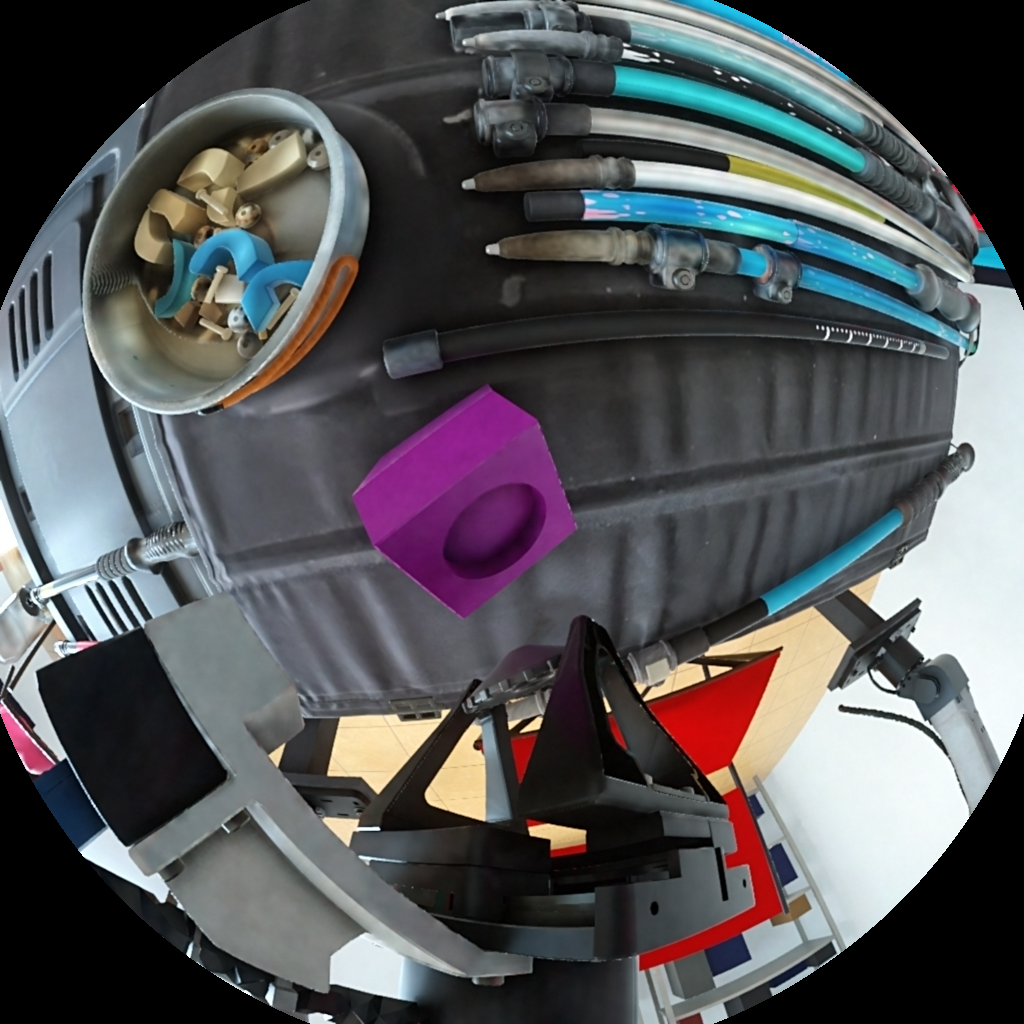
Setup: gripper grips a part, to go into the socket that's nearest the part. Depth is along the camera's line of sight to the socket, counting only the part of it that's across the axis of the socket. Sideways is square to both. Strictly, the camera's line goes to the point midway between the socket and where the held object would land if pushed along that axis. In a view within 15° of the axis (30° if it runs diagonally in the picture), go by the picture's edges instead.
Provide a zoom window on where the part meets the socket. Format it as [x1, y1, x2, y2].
[300, 410, 620, 730]
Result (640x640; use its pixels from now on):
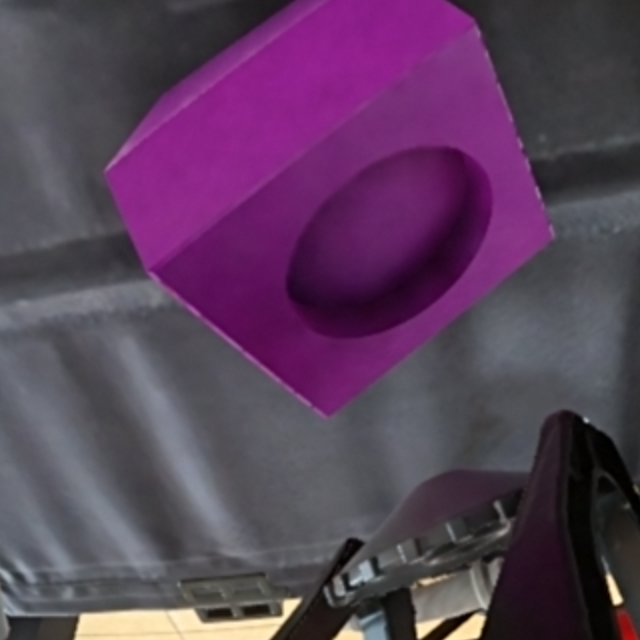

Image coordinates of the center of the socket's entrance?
(395, 249)

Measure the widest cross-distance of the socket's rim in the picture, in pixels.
238

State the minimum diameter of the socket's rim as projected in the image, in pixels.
151

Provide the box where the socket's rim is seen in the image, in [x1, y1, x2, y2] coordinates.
[286, 145, 492, 338]

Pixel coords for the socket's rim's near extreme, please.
(350, 176)

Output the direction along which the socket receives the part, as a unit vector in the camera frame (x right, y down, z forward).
[-0.53, -0.56, 0.64]

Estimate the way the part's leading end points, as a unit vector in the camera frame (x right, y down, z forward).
[-0.39, -0.77, 0.51]

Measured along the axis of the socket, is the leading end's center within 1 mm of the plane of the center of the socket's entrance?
No

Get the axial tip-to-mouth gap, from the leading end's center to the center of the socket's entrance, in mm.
30.5

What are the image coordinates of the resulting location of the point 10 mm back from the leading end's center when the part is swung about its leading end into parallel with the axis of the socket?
(467, 521)

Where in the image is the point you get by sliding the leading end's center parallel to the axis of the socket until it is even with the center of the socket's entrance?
(357, 371)

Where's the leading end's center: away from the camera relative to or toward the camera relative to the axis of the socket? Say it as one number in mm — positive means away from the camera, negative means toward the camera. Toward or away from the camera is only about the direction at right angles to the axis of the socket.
24.7

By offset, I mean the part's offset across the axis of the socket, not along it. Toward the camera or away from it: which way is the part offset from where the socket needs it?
Away

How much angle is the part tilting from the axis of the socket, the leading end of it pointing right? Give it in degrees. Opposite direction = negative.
12.9

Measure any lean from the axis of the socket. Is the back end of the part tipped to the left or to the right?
left

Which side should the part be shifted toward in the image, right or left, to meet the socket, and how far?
Right, 20.3 mm

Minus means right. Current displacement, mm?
20.3 mm

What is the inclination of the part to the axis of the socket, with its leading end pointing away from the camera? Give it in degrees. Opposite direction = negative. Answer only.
-10.4
